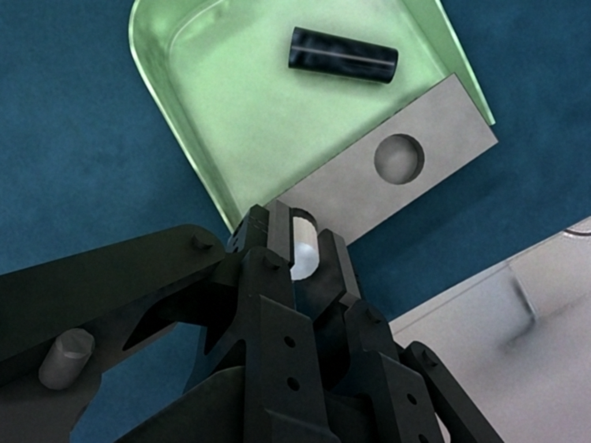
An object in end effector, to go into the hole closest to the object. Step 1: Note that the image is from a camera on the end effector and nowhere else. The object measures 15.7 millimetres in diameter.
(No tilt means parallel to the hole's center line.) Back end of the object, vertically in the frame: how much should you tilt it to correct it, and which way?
23°, up
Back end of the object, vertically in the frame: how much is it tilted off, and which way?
23°, down
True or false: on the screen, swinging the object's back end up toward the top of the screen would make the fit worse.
False
